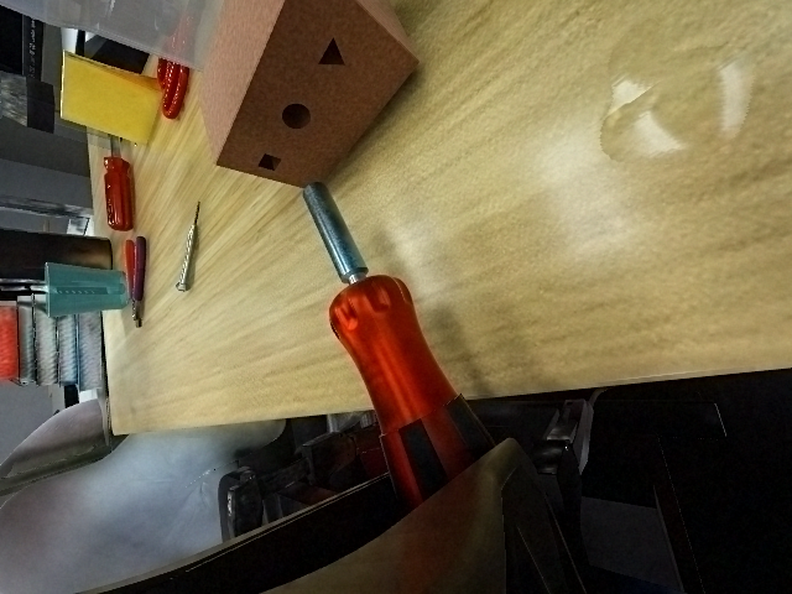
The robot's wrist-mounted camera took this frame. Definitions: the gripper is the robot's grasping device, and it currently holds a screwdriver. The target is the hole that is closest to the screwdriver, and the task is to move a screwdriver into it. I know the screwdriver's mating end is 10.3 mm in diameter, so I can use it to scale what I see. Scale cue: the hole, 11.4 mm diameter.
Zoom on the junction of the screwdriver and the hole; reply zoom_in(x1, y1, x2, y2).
zoom_in(190, 70, 430, 310)
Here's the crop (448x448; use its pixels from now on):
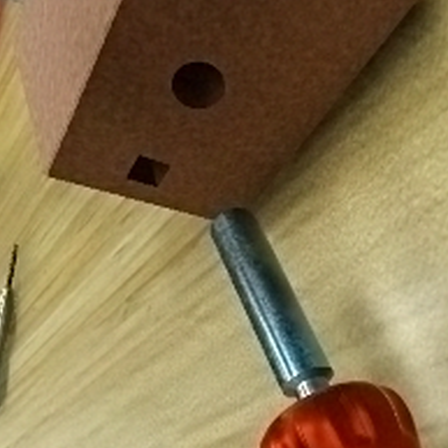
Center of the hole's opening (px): x=199, y=86
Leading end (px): x=233, y=225
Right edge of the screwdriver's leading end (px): x=256, y=217
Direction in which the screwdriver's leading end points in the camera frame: [-0.43, -0.85, 0.30]
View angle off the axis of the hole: 41°
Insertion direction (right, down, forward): [-0.34, -0.91, 0.23]
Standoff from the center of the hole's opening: 33.9 mm
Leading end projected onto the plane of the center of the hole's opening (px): x=192, y=101
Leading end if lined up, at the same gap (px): x=241, y=212
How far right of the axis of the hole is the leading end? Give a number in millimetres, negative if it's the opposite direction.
-2.4
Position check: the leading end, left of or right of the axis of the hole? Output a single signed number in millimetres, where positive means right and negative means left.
-2.4
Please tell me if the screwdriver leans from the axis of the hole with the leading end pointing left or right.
Left
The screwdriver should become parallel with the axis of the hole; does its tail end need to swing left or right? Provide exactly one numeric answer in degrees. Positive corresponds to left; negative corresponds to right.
+6
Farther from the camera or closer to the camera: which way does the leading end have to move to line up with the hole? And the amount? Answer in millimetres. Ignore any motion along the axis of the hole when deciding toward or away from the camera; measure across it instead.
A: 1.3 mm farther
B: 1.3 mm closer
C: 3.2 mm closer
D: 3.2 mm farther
C
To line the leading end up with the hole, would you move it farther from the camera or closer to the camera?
Closer
